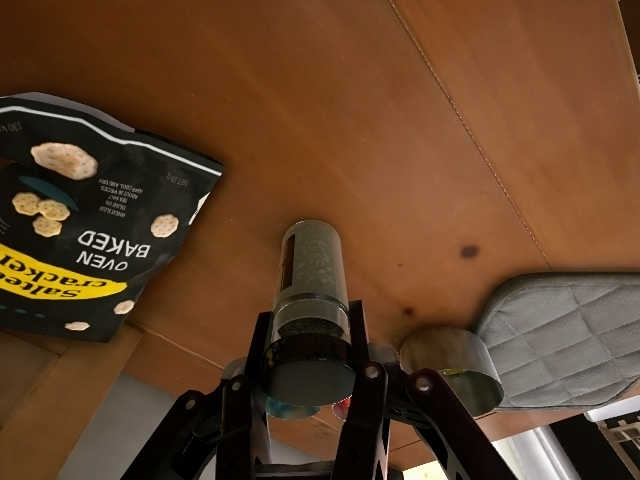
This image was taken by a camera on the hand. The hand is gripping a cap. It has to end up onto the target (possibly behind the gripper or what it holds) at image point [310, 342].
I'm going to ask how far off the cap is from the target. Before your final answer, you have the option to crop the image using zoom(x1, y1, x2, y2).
zoom(230, 270, 380, 420)
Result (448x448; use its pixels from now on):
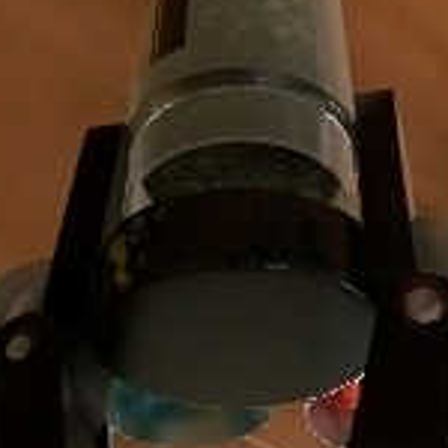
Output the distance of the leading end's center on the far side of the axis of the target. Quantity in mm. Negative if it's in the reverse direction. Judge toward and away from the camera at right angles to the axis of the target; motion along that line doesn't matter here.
-2.8
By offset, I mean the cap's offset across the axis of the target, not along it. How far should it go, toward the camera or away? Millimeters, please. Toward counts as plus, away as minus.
-2.8 mm
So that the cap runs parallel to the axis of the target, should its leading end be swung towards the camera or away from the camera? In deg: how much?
4° away
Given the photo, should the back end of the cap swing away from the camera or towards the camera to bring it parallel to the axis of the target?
towards
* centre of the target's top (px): [241, 216]
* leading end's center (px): [240, 267]
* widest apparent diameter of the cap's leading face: 282 px
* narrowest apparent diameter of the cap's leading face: 149 px
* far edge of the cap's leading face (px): [239, 335]
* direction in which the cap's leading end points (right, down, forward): [-0.02, -0.63, 0.78]
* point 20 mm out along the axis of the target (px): [239, 326]
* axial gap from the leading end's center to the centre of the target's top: 11.8 mm
